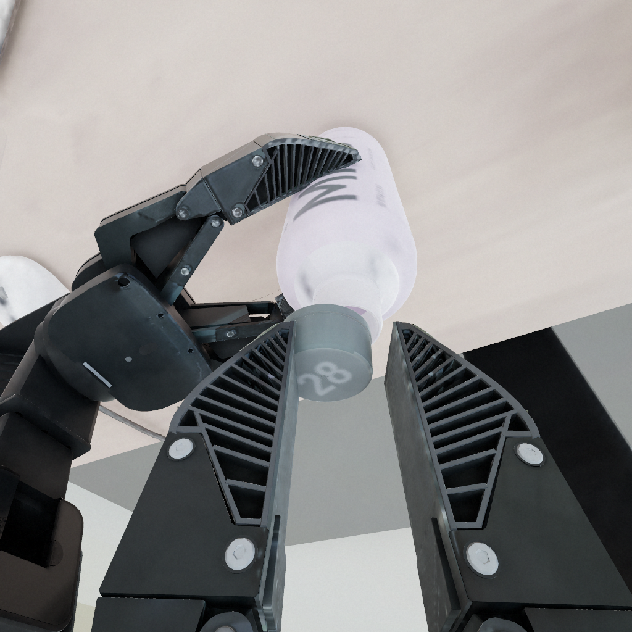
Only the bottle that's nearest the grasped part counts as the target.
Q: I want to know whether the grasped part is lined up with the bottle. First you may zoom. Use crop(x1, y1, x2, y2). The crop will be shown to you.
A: crop(260, 240, 440, 420)
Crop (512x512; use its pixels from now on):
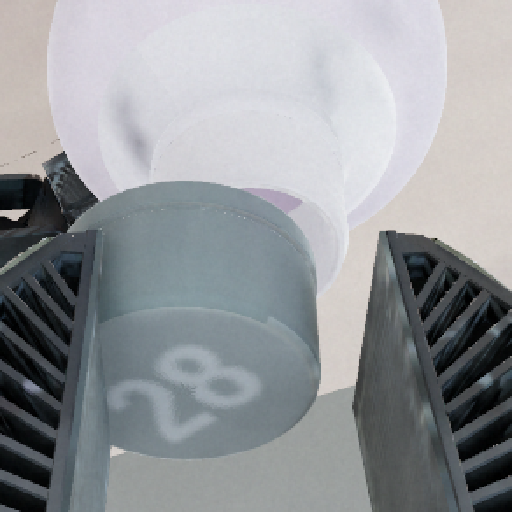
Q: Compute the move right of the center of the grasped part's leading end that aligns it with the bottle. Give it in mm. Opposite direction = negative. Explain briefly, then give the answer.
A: Leading end at (185,272), bottle at (248,255)
Gap along the axis ≈ 7.6 mm
Pushed straight on, it lands at (187,230)
Its miss has a component of 61.9 px left
Scale that way ≈ 7.97 px/mm
Offset = 61.9 / 7.97 = 7.8 mm
Answer: 7.8
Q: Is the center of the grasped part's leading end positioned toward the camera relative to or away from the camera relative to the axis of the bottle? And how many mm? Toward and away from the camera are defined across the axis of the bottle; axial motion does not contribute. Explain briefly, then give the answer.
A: Leading end at (185,272), bottle at (248,255)
Gap along the axis ≈ 7.6 mm
Pushed straight on, it lands at (187,230)
Its miss has a component of 24.4 px toward the camera
Scale that way ≈ 5.95 px/mm
Offset = 24.4 / 5.95 = 4.1 mm
Answer: toward, 4.1 mm
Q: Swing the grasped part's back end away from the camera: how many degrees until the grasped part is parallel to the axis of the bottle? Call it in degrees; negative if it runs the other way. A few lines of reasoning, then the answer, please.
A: If it were straight, the grasped part would be seen about 43° from end-on
It's seen about 48° from end-on
Its back end leans 48 - 43 = 5° away from the camera, so its leading end points toward the camera
Answer: -5
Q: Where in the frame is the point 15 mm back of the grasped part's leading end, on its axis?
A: (184,374)
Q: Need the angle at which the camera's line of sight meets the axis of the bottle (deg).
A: 42°
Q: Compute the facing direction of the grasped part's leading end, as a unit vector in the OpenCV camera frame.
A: [0.03, -0.71, 0.71]
